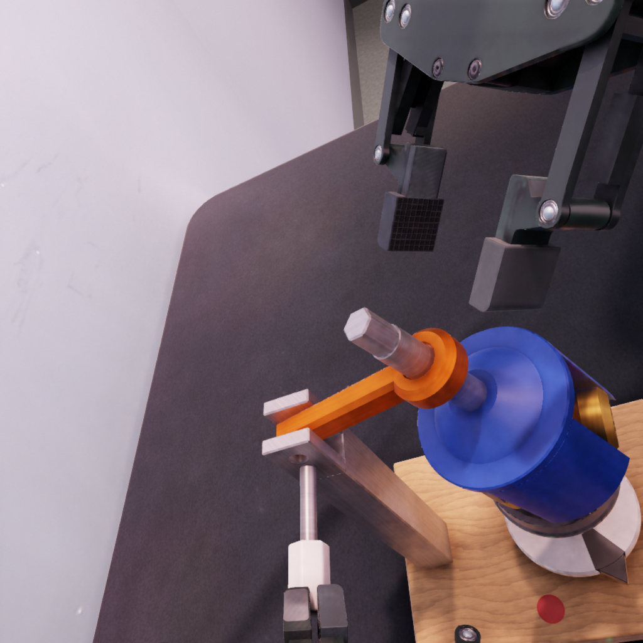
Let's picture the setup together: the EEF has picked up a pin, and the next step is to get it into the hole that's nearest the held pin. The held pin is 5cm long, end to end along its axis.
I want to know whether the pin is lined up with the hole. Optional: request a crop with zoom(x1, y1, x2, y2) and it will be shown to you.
zoom(250, 420, 370, 540)
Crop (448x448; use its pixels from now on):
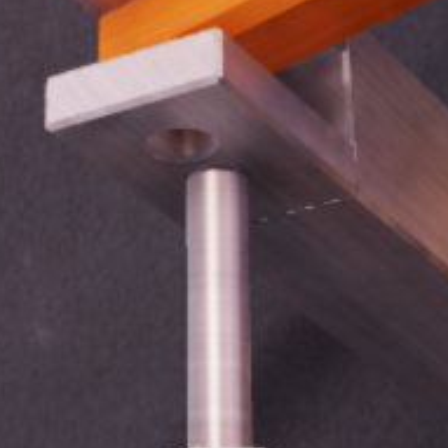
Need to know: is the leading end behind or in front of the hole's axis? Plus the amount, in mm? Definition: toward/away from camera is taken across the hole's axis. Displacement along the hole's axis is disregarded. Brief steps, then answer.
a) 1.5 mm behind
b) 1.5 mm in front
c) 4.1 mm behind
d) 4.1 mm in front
Leading end at (216, 172), hole at (181, 144)
Gap along the axis ≈ 1.1 mm
Pushed straight in, it lands at (216, 162)
Its miss has a component of 18.3 px away from the viewer
Scale that way ≈ 4.48 px/mm
Offset = 18.3 / 4.48 = 4.1 mm
Answer: c
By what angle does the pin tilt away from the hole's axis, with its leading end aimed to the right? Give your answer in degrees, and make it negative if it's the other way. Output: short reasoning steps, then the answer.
Leading end at (216, 172)
20 mm back along its center line: (219, 375)
If it were straight, that would be at (219, 370)
The difference has a component of 0.3 px to the left
At about 10.56 px/mm, that's 0.3 / 10.56 = 0.0 mm
Its tail end leans asin(0.0 / 20) = 0° that way
Answer: 0
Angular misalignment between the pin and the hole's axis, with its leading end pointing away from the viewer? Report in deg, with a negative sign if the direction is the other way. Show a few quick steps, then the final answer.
If it were straight, the pin would be seen about 65° from end-on
It's seen about 69° from end-on
Its tail end leans 69 - 65 = 4° away from the viewer, so its leading end points toward the viewer
Answer: -4
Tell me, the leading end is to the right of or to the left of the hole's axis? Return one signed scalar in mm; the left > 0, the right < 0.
-3.5
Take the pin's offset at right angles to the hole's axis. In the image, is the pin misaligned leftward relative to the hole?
No
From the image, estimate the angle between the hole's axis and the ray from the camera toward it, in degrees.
64°
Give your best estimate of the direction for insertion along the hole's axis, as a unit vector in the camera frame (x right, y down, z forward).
[-0.03, -0.77, 0.64]
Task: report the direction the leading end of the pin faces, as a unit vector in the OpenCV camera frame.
[-0.03, -0.82, 0.58]
